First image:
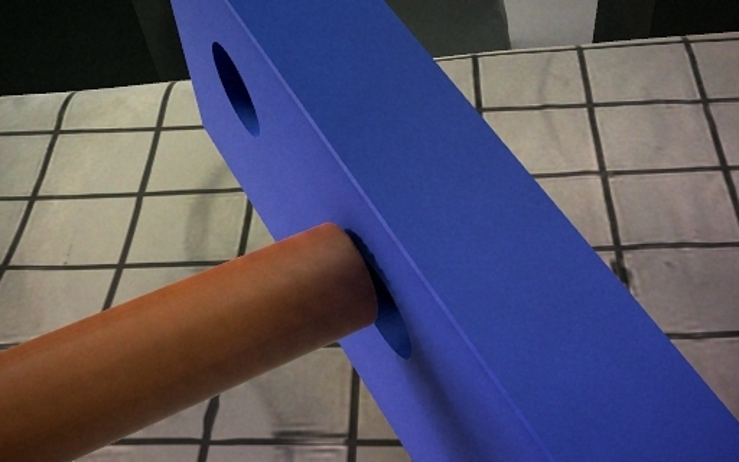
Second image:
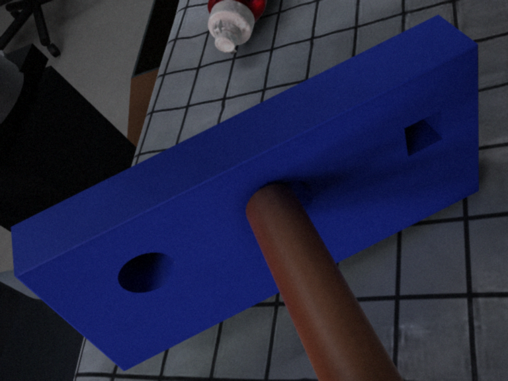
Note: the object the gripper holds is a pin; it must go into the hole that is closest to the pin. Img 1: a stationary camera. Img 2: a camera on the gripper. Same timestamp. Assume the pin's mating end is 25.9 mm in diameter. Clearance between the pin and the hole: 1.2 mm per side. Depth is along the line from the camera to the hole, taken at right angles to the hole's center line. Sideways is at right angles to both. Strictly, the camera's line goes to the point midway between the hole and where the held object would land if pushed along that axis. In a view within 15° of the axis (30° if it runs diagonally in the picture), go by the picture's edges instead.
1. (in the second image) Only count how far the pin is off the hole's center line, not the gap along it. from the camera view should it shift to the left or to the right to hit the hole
to the right
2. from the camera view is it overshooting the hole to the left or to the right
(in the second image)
to the left
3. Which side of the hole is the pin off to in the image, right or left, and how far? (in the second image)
Left, 7.3 mm
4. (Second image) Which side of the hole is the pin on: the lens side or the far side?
the lens side
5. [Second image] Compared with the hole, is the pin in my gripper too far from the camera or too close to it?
It's too close to the camera.
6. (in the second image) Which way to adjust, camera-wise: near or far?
Far.
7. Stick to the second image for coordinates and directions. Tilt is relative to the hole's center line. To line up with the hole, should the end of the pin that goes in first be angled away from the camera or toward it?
toward
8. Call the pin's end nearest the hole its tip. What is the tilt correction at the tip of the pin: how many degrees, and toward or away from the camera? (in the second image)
7° toward the camera
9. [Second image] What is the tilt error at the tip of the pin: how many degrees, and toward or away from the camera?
7° away from the camera
